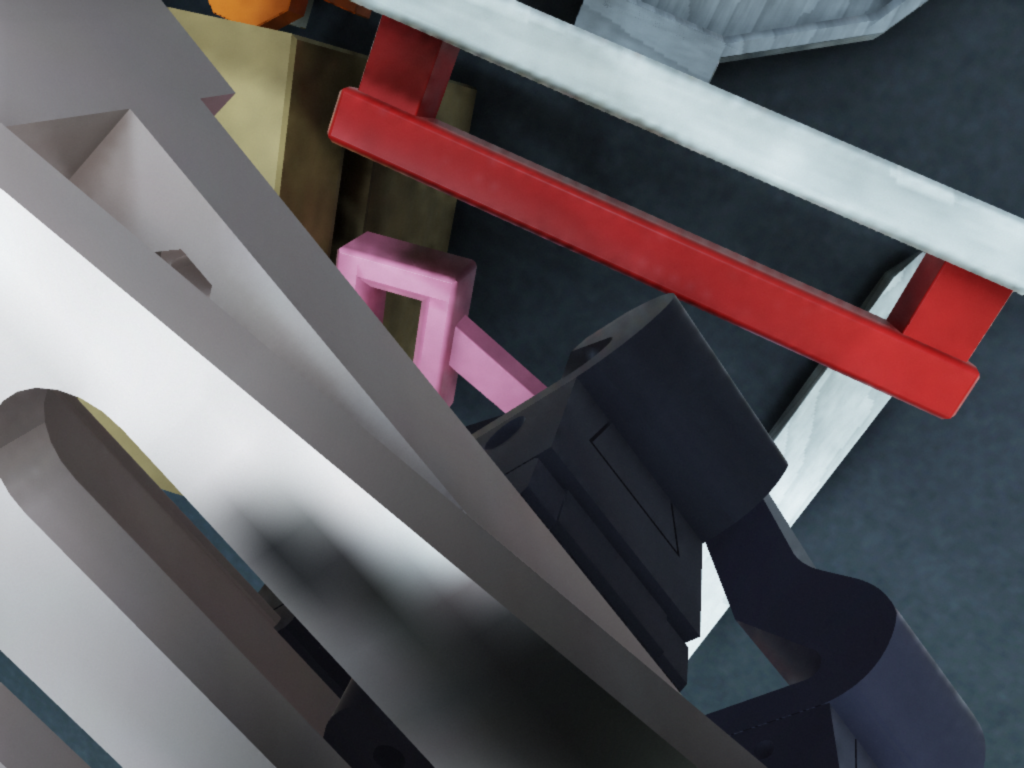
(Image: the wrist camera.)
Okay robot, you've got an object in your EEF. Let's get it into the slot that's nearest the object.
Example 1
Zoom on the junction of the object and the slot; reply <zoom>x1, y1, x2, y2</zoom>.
<zoom>150, 0, 720, 570</zoom>
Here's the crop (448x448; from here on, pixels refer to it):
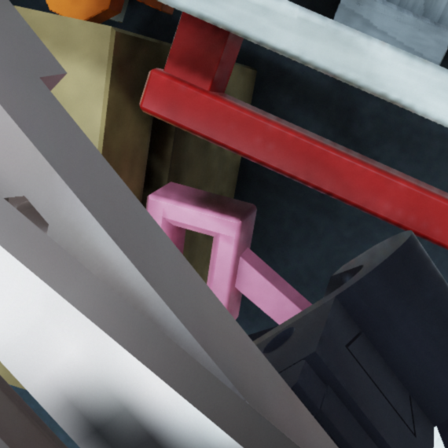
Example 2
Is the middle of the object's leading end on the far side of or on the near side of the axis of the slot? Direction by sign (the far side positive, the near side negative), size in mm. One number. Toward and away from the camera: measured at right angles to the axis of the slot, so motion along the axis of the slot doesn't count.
2.4
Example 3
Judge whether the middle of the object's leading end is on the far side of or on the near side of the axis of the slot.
far side
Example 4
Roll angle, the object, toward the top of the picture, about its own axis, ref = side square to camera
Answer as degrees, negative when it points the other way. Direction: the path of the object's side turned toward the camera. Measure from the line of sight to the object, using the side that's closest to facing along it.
-26
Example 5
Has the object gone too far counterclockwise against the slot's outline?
Yes
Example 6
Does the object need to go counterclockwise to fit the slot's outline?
No
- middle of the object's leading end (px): [151, 247]
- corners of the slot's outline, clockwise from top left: [153, 113], [177, 114], [158, 242], [134, 253]
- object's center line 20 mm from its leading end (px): [232, 270]
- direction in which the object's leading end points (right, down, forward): [-0.95, -0.28, 0.14]
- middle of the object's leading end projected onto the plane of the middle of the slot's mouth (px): [145, 245]
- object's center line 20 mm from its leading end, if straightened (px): [232, 269]
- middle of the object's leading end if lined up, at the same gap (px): [162, 184]
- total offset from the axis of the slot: 14.7 mm
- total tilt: 1 deg
